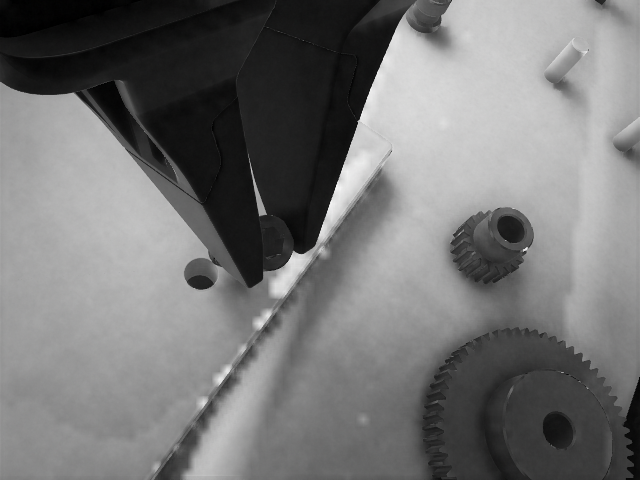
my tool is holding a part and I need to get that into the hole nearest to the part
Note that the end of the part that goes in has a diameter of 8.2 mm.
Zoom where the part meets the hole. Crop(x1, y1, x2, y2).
crop(130, 170, 300, 340)
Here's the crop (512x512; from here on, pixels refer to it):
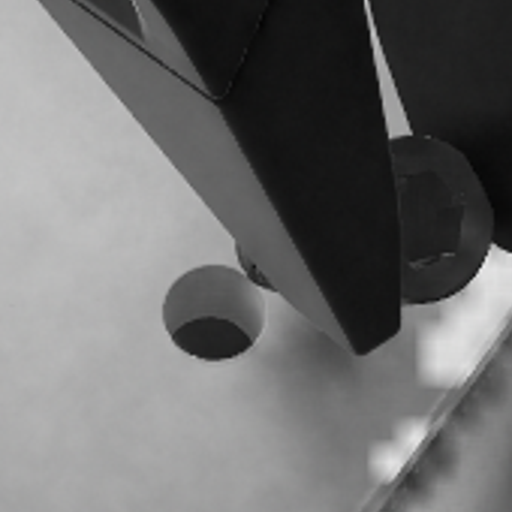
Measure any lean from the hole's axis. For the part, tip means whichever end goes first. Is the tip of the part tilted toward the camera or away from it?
away
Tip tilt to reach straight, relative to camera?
14° toward the camera.
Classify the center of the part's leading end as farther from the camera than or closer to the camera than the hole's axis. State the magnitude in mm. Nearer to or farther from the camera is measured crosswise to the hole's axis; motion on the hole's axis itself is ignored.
4.7 mm farther
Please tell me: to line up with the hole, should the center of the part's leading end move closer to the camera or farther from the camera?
Closer
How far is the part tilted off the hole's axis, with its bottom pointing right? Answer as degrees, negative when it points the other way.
-20
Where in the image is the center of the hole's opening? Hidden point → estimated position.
[215, 312]
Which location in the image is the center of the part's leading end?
[279, 246]
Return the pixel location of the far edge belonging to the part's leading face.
[289, 202]
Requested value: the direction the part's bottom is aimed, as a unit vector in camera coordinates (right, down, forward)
[-0.53, 0.10, 0.84]
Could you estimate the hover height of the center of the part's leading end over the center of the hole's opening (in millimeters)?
6.3
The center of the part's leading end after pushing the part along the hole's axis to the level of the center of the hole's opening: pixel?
[274, 272]
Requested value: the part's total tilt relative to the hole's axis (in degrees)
25
